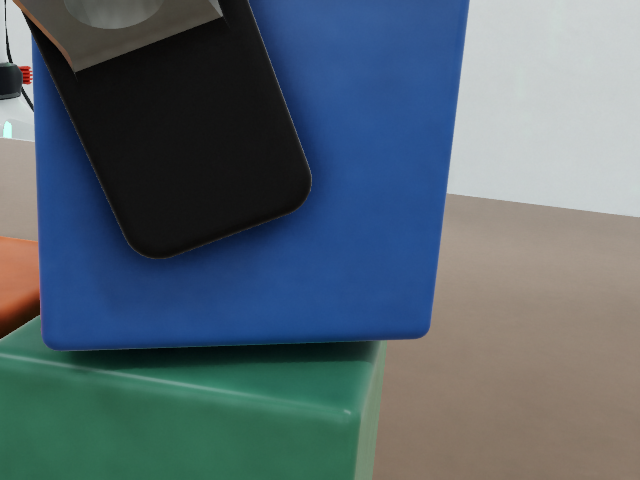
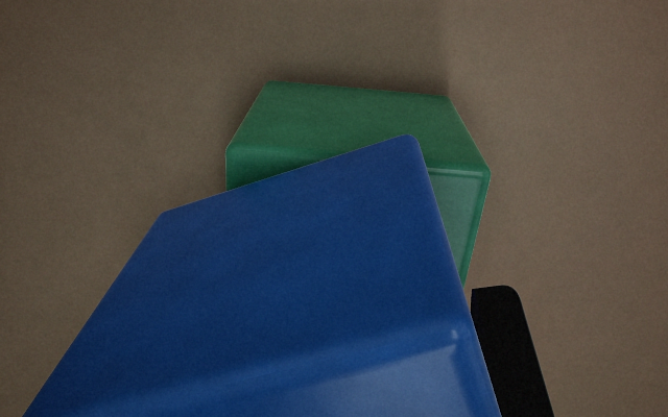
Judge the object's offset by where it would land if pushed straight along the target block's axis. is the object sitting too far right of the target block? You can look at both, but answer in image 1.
yes

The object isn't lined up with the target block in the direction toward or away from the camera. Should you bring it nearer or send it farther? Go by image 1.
Nearer

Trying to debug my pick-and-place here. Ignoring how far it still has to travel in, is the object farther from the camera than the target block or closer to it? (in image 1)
Farther

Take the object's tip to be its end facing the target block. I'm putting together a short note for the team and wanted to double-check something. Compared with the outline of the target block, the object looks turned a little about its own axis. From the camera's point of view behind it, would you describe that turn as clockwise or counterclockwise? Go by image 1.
Counterclockwise
